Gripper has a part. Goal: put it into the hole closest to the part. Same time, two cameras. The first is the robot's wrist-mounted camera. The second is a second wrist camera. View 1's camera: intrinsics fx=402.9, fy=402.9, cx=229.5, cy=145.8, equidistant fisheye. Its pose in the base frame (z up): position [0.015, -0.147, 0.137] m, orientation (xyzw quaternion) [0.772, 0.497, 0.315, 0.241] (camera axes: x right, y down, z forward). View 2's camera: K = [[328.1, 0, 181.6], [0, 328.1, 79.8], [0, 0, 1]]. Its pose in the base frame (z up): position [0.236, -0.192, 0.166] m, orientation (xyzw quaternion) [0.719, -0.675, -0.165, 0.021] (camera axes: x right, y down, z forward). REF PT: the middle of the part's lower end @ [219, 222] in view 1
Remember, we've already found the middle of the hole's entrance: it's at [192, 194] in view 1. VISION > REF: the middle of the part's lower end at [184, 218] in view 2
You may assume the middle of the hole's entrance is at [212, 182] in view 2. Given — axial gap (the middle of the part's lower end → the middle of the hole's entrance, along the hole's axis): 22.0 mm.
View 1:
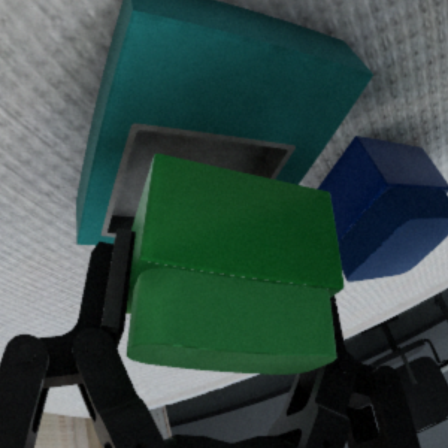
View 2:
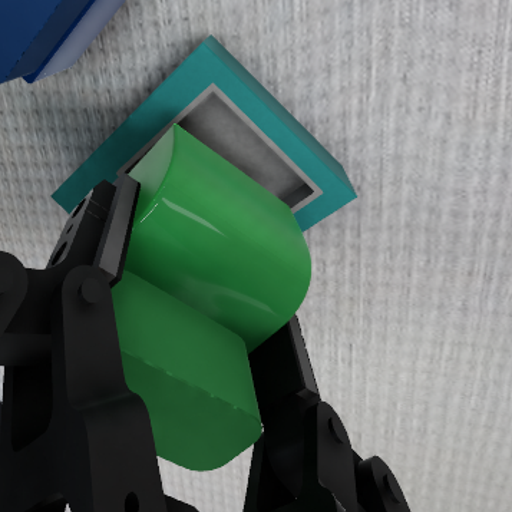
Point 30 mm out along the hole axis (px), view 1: [207, 252]
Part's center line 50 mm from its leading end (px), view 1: [216, 348]
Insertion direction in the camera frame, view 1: [-0.25, -0.69, 0.69]
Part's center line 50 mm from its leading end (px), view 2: [193, 347]
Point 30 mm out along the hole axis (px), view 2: [203, 224]
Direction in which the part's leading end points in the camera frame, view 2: [-0.04, -0.31, 0.95]
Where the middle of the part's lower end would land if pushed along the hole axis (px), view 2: [193, 188]
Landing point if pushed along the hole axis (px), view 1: [207, 180]
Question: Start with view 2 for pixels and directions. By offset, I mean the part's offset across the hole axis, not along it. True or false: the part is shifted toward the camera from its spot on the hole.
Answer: False
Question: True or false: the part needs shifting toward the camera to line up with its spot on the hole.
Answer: True
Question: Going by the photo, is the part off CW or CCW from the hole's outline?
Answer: It's off 4° CCW.
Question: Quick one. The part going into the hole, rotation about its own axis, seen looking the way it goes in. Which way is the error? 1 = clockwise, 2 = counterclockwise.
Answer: 2
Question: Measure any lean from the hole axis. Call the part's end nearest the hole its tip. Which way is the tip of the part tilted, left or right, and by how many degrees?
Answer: Left, 15 degrees
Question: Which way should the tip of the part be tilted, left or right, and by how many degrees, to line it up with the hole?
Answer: Right, 15 degrees
